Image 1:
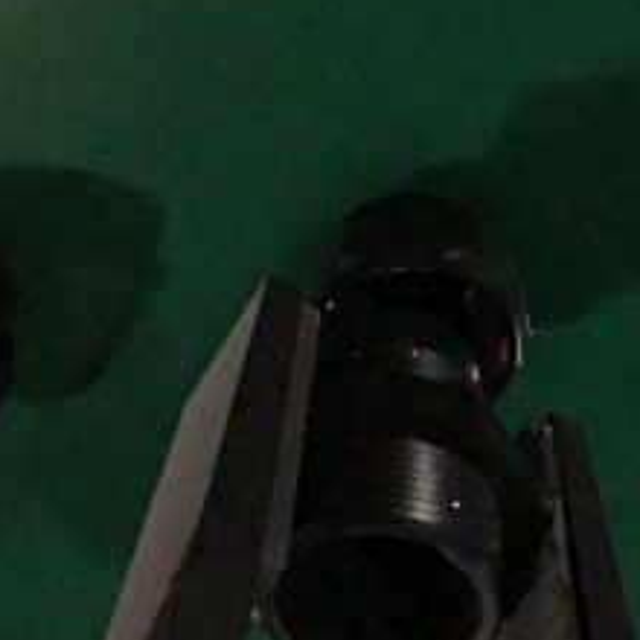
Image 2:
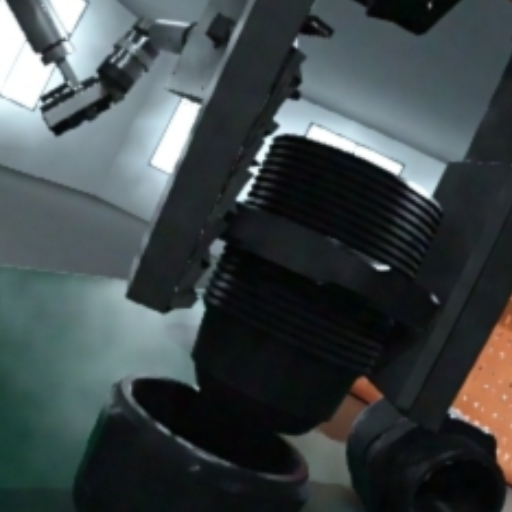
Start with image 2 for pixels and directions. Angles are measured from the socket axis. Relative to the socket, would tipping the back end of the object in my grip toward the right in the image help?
Yes

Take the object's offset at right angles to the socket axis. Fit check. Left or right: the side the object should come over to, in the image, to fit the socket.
Left

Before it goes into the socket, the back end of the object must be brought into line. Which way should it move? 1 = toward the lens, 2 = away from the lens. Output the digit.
1

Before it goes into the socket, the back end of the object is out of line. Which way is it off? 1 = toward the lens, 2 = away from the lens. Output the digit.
2
